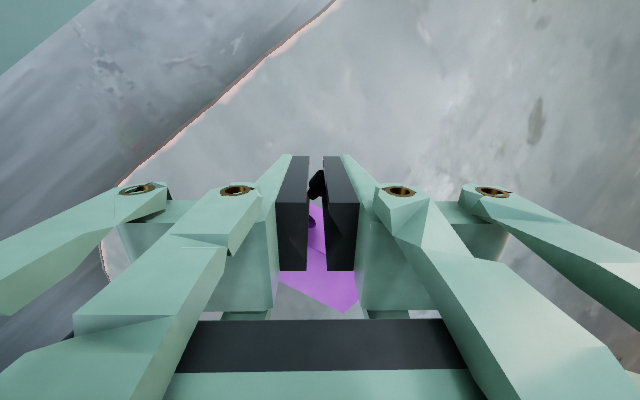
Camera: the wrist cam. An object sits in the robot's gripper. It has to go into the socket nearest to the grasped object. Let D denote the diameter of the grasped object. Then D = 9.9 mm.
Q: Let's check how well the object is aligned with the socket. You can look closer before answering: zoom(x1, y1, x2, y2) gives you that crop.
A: zoom(250, 150, 350, 250)
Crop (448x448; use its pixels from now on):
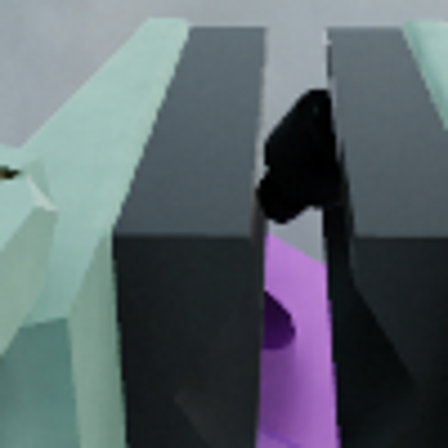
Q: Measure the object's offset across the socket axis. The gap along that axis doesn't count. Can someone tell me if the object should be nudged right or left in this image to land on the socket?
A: It should be nudged right.
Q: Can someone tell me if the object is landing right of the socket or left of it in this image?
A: It's landing left of it.
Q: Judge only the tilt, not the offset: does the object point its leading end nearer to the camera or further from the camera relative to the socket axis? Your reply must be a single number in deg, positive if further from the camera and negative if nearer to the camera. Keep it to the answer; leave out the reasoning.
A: 19
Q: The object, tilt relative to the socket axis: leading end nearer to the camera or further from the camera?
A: Further
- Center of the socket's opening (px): [253, 313]
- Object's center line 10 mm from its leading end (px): [321, 152]
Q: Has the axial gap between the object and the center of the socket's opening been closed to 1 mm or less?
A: No
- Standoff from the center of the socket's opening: 12.6 mm
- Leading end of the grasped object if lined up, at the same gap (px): [311, 230]
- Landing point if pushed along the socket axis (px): [217, 289]
